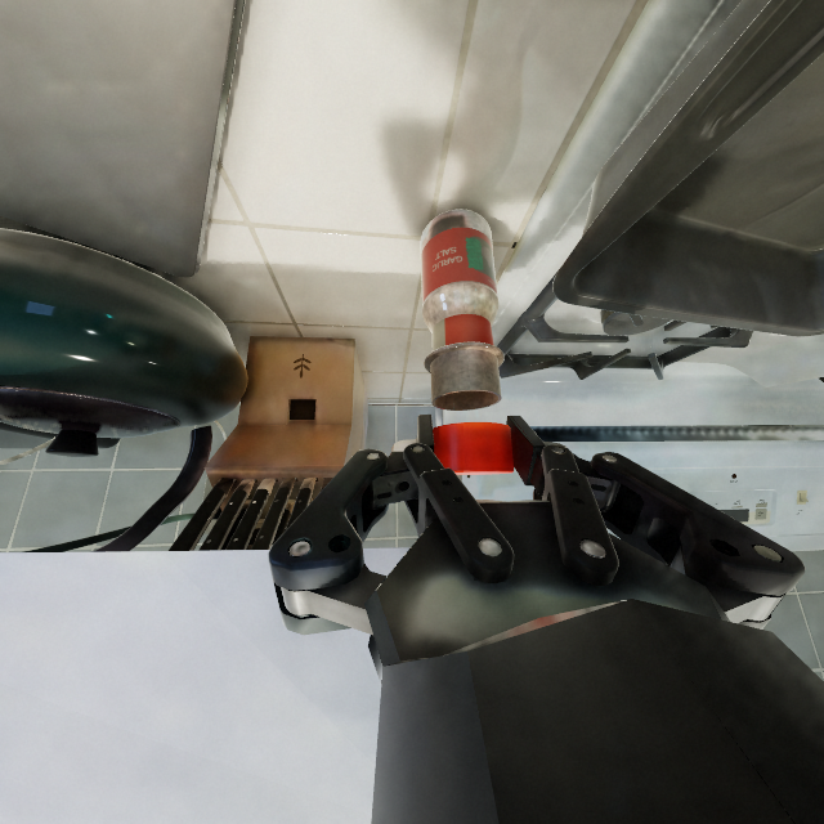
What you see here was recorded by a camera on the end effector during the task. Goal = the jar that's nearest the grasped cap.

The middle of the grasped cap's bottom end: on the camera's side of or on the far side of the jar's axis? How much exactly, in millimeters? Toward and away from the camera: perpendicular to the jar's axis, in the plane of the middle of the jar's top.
Can't tell exactly from this view: probably between 3 mm to the camera's side and 8 mm to the far side. I'd look again from closer, or from another side.

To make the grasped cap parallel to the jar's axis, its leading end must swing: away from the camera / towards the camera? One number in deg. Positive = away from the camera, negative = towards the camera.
2

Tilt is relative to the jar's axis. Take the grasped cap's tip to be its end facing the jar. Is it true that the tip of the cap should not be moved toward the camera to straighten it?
Yes

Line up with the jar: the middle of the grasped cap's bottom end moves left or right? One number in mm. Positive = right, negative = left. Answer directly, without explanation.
-1

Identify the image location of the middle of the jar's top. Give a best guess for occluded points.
[466, 401]

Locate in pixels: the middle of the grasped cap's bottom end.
[469, 429]

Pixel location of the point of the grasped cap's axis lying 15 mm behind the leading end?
[470, 457]

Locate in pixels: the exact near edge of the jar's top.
[465, 390]

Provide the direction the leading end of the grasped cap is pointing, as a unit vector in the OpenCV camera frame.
[-0.01, -0.97, 0.24]

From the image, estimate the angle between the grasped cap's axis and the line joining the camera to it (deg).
80

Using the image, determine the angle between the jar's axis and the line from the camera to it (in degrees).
73

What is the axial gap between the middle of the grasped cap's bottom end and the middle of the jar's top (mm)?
15

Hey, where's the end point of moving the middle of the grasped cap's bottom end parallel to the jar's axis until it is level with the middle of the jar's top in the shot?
[467, 403]

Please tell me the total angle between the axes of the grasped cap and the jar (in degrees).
2
